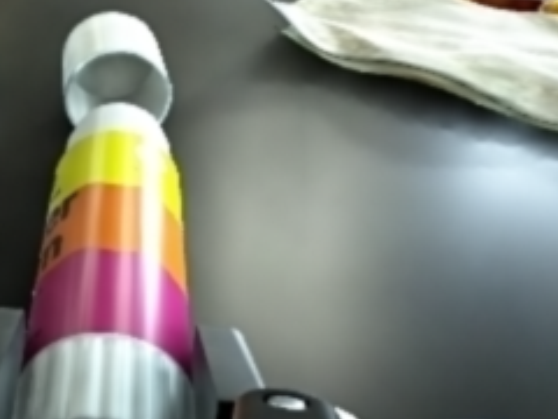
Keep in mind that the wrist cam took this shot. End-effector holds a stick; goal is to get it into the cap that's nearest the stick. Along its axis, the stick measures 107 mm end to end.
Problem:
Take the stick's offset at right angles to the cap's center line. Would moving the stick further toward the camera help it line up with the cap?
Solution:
Yes

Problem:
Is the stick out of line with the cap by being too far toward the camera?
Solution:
No

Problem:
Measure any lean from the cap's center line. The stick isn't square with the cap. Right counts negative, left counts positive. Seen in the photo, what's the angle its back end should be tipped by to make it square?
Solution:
-6°

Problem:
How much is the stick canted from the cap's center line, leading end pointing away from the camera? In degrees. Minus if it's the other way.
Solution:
1
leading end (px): [118, 143]
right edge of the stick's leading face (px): [164, 138]
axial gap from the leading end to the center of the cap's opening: 24 mm
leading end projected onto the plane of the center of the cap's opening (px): [111, 102]
